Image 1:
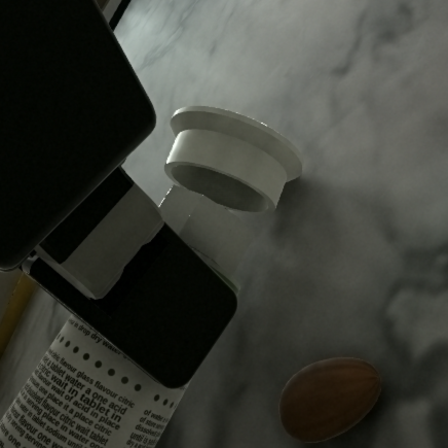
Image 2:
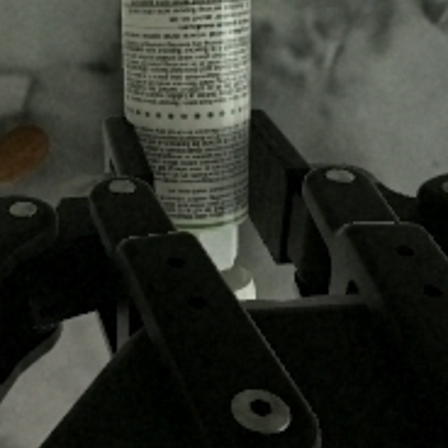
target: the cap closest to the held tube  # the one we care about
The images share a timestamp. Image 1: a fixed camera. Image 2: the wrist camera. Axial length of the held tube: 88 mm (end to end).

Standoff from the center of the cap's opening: 0.0063 m
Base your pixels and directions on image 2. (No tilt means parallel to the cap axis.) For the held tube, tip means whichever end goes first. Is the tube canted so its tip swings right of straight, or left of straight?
Left
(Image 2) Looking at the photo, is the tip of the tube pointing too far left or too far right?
It's pointing too far left.
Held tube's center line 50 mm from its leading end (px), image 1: (83, 421)
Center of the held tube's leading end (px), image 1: (210, 213)
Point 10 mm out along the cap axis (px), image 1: (204, 228)
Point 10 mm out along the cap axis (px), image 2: (188, 240)
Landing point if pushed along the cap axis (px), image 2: (192, 279)
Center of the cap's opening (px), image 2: (193, 279)
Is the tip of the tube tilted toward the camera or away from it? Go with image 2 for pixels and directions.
away
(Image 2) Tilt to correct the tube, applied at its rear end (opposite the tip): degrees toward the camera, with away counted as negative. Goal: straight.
-8°
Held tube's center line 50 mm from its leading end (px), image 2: (185, 56)
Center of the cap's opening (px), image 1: (219, 189)
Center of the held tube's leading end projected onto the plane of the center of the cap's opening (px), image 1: (219, 189)
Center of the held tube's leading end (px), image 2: (189, 255)
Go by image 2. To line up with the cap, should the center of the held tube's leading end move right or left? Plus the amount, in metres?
Right, 0.0004 m
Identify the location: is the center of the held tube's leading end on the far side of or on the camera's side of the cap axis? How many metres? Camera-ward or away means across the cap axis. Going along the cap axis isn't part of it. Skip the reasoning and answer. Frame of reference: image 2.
Camera's side, 0.0002 m
